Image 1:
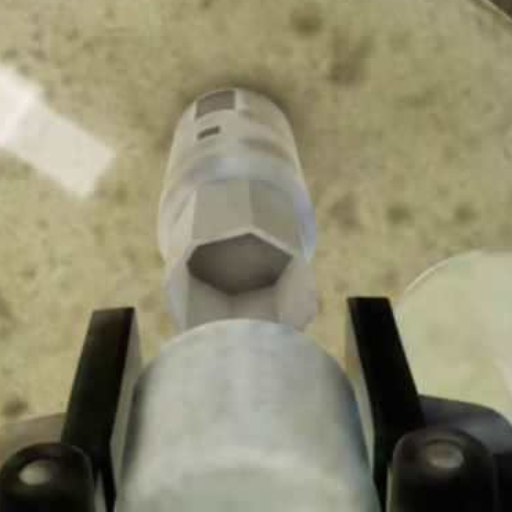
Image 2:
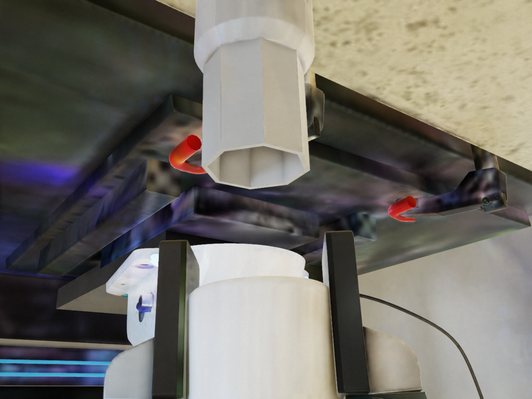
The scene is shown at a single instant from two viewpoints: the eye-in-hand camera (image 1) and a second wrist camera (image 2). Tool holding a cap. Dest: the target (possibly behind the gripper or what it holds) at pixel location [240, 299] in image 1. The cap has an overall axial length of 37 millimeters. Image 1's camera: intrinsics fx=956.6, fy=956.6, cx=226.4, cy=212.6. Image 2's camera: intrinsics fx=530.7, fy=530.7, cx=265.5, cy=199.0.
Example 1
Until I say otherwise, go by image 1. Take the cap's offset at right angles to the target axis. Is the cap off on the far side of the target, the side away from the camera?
Yes
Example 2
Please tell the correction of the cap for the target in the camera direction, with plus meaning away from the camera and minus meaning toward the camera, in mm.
-4 mm
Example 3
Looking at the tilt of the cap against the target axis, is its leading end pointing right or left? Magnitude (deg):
1° right
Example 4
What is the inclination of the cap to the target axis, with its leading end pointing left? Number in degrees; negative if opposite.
-1
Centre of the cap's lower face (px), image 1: (243, 412)
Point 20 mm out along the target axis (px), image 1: (242, 346)
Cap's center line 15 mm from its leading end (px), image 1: (243, 469)
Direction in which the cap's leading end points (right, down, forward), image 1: [0.02, -0.34, 0.94]
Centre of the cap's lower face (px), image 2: (259, 291)
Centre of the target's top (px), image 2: (256, 168)
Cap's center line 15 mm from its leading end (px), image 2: (262, 354)
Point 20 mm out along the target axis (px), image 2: (258, 237)
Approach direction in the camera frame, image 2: [-0.03, -0.93, 0.37]
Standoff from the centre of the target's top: 3.5 cm
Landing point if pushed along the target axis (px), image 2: (256, 162)
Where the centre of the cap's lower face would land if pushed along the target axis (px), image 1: (239, 318)
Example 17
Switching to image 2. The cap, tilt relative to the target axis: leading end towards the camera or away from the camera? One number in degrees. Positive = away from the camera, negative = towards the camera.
1
